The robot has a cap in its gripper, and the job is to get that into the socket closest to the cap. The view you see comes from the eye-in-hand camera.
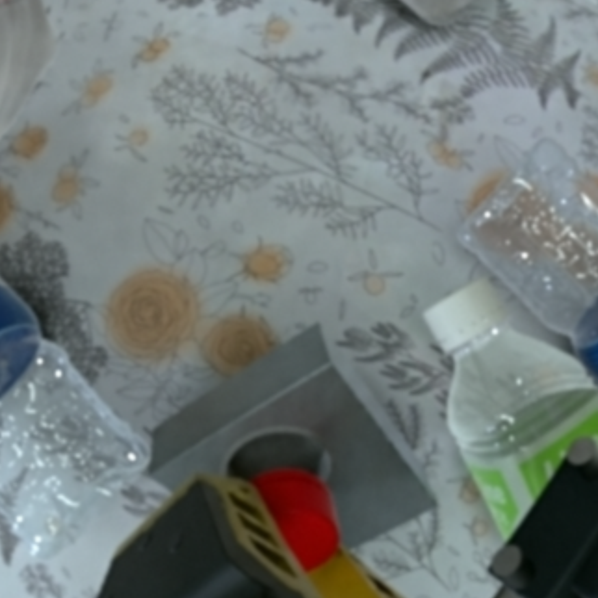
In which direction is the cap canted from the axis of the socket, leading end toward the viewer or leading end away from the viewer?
Away
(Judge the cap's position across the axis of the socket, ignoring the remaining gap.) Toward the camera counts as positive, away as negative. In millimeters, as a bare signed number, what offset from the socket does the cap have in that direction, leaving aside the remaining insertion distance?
-6.2
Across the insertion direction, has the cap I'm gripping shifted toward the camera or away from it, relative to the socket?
It has shifted away from the camera.
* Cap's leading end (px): [283, 506]
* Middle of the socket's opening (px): [278, 471]
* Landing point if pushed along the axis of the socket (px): [280, 485]
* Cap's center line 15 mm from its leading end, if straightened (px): [289, 545]
